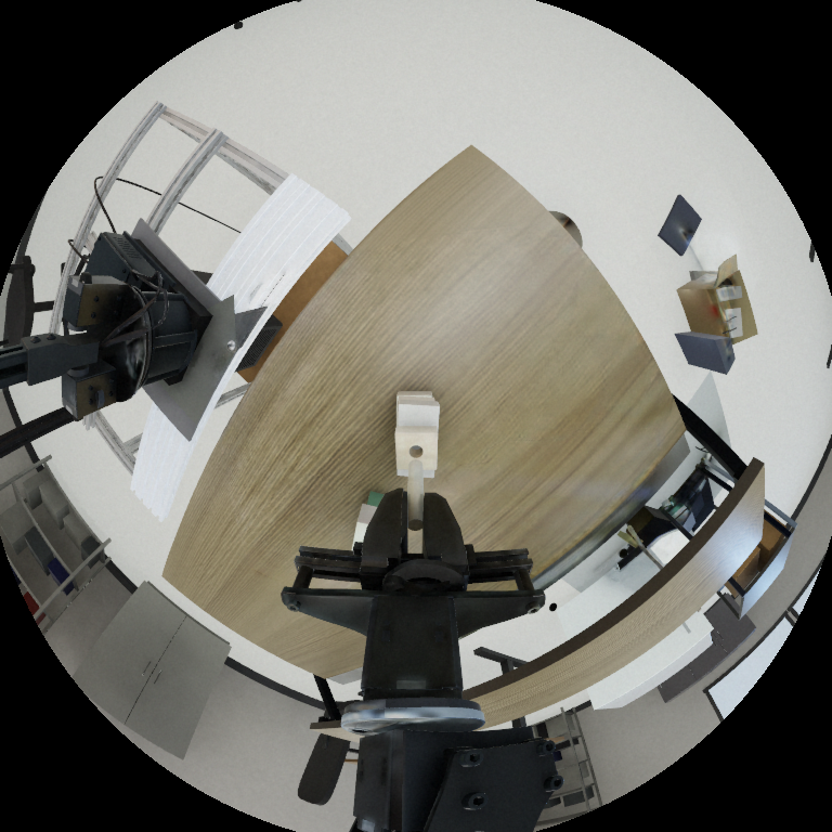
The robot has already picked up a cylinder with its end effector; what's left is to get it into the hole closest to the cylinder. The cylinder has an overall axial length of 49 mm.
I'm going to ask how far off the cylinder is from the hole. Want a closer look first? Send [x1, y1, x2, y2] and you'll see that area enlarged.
[370, 400, 480, 510]
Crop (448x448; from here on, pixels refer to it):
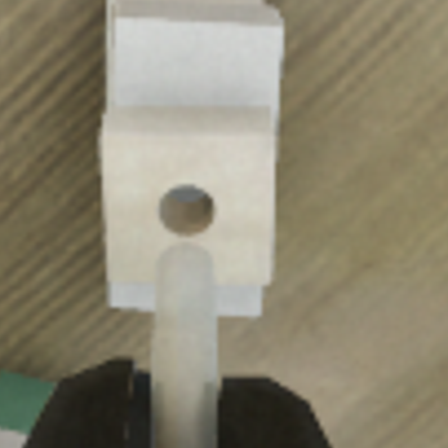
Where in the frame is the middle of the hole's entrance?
x=186, y=211
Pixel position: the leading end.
x=185, y=266
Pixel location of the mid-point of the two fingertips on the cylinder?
x=183, y=438
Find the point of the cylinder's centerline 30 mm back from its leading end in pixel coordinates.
x=184, y=402
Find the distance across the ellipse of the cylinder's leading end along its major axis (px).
59 px
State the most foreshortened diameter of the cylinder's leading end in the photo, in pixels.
46 px
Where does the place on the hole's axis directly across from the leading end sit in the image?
x=185, y=294
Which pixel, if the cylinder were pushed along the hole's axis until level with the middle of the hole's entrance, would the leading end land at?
x=186, y=185
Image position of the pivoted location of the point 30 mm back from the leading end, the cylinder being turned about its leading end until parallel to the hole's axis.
x=184, y=371
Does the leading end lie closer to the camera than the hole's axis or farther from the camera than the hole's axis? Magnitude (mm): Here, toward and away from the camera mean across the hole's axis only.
closer, 4.9 mm
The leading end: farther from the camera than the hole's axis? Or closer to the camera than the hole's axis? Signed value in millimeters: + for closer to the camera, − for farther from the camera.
4.9
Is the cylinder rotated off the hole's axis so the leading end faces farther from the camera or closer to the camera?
closer
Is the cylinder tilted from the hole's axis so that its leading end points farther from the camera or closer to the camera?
closer
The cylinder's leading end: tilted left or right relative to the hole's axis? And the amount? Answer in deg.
left, 0.2°
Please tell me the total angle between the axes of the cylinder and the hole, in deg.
9.6°
